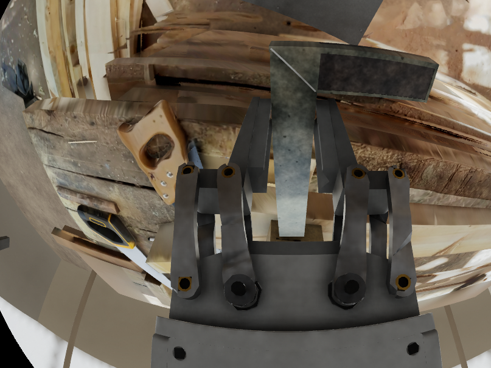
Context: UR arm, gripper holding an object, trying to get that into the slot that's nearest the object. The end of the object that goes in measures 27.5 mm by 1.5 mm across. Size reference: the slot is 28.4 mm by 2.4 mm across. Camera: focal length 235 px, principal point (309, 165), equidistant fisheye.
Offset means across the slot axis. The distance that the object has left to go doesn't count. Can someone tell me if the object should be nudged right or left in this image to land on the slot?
It should be nudged left.
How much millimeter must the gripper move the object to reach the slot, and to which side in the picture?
2 mm to the left
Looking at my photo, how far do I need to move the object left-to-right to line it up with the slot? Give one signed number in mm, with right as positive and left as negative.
-2 mm
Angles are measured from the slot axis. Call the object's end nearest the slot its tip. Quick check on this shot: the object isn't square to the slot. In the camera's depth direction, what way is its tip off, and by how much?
Away from the camera, 9°
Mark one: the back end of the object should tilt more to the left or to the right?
right
